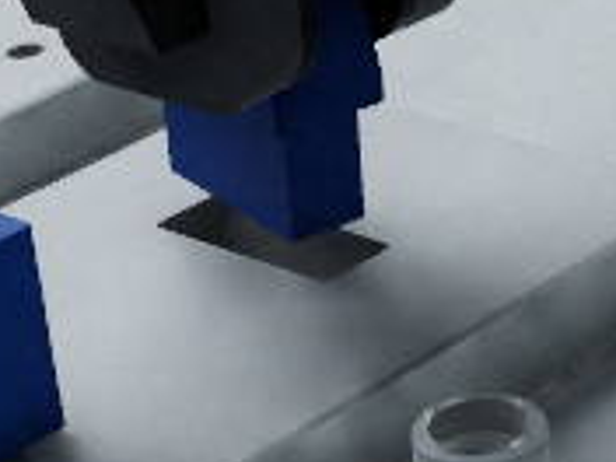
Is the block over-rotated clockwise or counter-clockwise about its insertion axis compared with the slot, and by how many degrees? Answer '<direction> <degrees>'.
clockwise 14

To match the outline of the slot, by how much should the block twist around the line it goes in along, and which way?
Anticlockwise, 14°.

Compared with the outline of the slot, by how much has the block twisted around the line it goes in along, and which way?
Clockwise, 14°.
